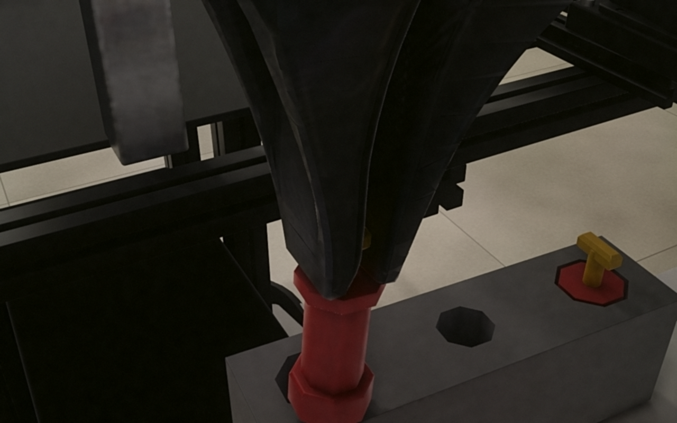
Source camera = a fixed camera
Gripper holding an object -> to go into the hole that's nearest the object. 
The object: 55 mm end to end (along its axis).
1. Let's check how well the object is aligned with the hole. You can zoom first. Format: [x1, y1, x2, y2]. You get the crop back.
[250, 223, 450, 423]
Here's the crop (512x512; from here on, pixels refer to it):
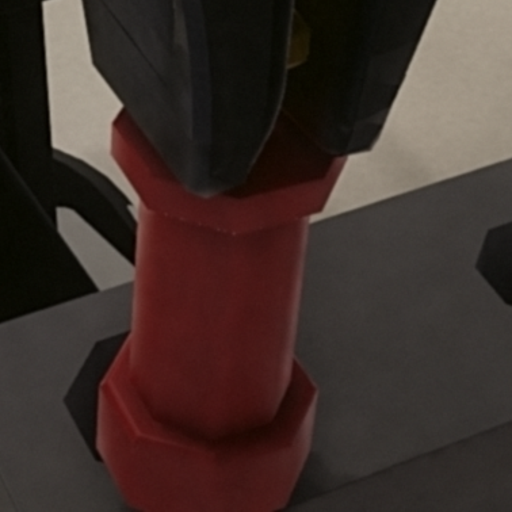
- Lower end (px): (203, 455)
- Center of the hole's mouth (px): (175, 395)
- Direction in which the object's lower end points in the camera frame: [-0.07, 0.84, 0.53]
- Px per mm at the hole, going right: 9.7
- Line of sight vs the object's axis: 43.7°
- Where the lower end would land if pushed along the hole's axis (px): (203, 492)
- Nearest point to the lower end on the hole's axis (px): (174, 359)

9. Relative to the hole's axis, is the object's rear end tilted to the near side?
No

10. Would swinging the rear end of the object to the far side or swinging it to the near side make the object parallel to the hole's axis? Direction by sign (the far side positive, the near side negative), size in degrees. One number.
-1.6

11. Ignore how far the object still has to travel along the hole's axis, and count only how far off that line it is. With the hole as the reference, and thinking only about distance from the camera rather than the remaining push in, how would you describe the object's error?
Closer to the camera than the target

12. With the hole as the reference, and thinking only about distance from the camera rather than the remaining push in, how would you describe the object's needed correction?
Further from the camera

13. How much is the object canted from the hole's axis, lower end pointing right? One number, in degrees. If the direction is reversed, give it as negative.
-4.1
